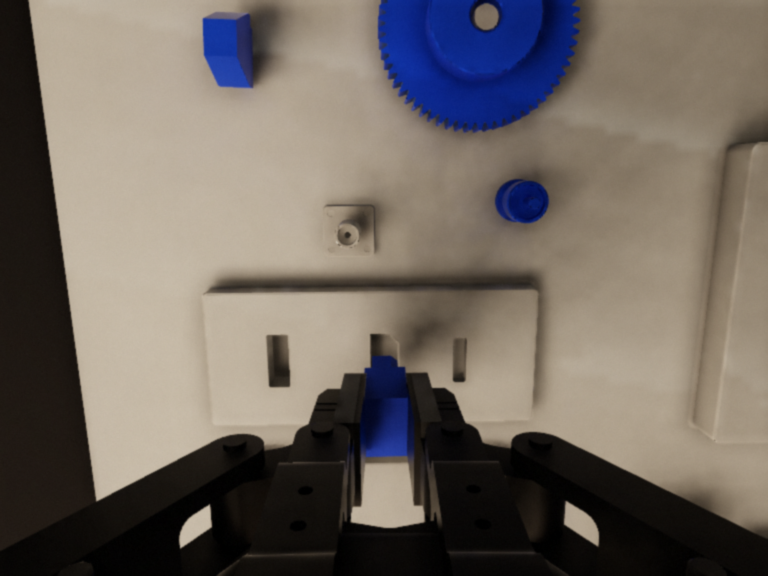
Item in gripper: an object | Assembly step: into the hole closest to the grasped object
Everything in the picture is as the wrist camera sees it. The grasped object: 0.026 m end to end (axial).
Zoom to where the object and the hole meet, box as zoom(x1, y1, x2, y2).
zoom(280, 280, 460, 460)
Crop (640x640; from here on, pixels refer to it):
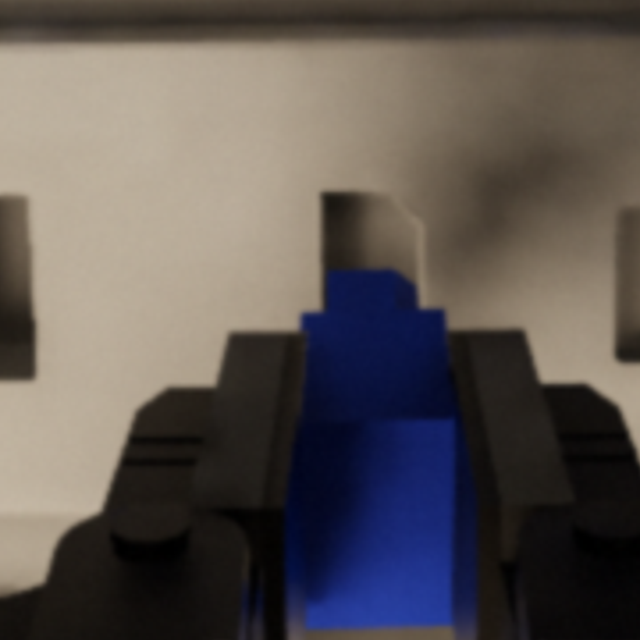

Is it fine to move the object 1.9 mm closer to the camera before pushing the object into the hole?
Not yet. Tilt the object's tail end 12.6° closer to the camera, pivoting on its leading end. Then make that move, and slide it straight in.
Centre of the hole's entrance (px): (373, 281)
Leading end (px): (374, 344)
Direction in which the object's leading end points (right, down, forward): [-0.01, -0.42, 0.91]
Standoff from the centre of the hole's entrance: 12.0 mm
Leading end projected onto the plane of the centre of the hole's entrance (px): (371, 299)
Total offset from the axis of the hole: 1.9 mm
